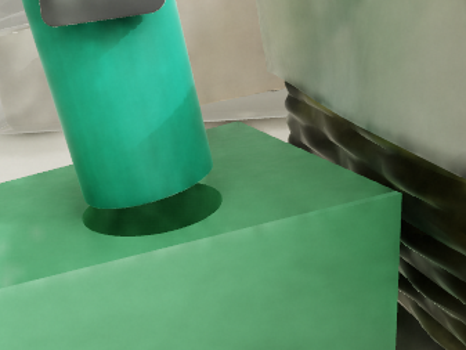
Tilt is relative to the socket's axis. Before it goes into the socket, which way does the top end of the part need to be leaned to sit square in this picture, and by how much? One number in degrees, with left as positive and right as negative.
-7°
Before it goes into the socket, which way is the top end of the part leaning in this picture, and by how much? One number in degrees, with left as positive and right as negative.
7°
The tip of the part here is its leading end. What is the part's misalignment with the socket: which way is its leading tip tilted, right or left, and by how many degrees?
Right, 7 degrees
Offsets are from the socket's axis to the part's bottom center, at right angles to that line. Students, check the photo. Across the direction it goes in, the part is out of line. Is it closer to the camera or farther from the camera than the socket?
Farther
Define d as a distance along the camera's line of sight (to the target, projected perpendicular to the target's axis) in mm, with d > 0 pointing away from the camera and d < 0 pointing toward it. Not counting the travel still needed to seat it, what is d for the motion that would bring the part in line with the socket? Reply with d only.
-5.1
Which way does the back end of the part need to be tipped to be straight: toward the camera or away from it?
The back end needs to be tipped toward the camera.
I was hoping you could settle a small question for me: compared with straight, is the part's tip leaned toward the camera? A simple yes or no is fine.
Yes
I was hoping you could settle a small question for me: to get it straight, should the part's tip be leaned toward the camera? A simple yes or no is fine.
No
